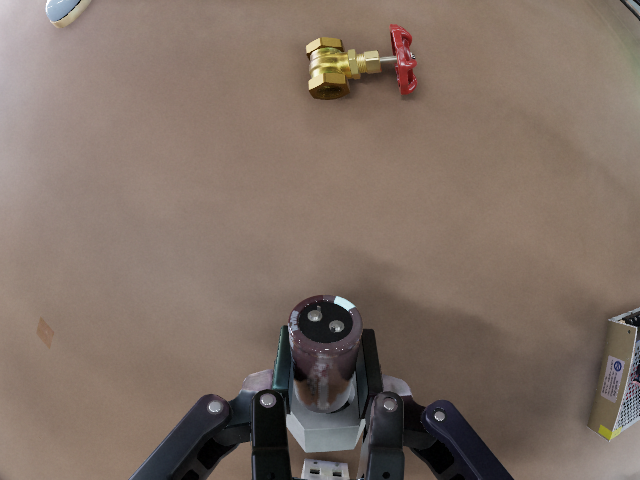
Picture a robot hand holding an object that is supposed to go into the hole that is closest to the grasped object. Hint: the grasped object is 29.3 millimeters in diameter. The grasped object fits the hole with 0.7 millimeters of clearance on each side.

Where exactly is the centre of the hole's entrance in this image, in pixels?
(327, 391)
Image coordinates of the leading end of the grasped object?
(322, 389)
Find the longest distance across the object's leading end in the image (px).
55 px
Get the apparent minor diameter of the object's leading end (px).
47 px
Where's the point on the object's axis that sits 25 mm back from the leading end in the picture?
(323, 366)
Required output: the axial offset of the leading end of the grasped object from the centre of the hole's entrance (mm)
9.7 mm
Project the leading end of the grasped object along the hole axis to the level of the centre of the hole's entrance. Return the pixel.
(322, 399)
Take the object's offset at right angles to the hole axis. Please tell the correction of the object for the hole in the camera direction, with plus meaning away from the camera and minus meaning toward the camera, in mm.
+5.7 mm
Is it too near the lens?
Yes
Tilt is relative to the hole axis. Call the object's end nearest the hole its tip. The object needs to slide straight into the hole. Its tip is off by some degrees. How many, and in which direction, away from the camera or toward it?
8 degrees, away from the camera.
